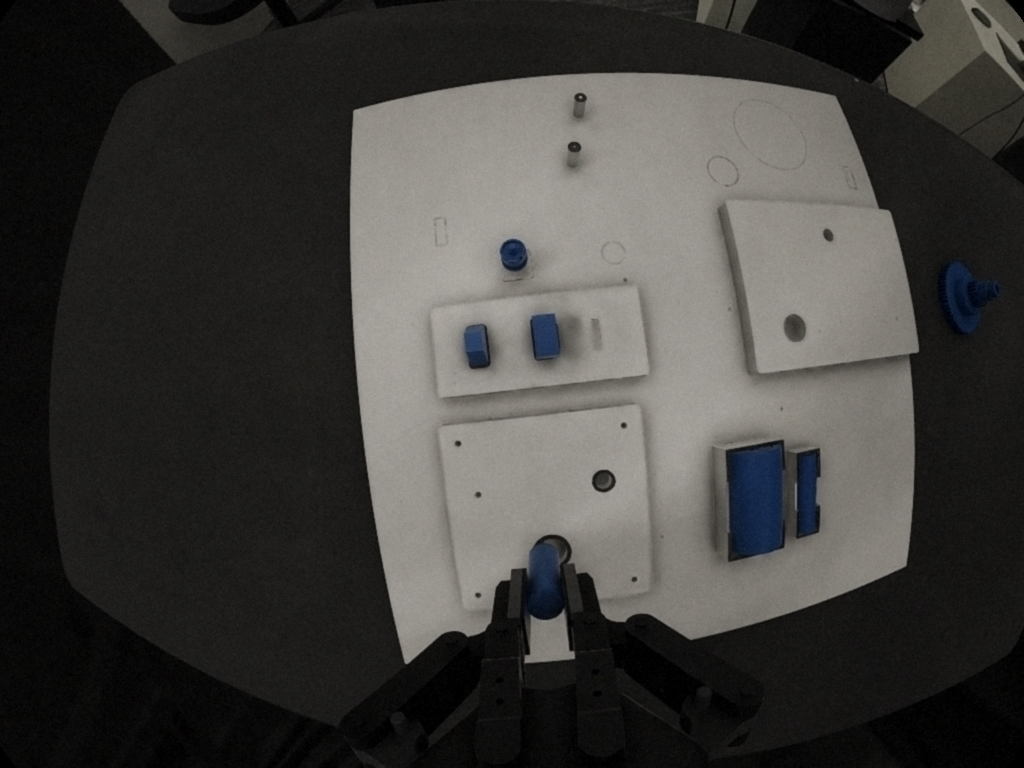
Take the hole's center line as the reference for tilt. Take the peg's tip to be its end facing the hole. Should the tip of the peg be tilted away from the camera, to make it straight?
Yes

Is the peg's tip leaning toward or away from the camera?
It's leaning toward the camera.

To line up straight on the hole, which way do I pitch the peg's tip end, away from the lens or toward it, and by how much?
Away from the lens, 4°

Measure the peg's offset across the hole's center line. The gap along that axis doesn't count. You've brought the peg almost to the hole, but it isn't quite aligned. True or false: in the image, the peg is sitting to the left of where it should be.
True

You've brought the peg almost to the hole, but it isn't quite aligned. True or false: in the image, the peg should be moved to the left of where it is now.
False

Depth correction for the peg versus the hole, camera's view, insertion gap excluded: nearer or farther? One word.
farther

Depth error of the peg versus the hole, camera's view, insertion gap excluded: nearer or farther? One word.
nearer

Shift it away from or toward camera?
Away
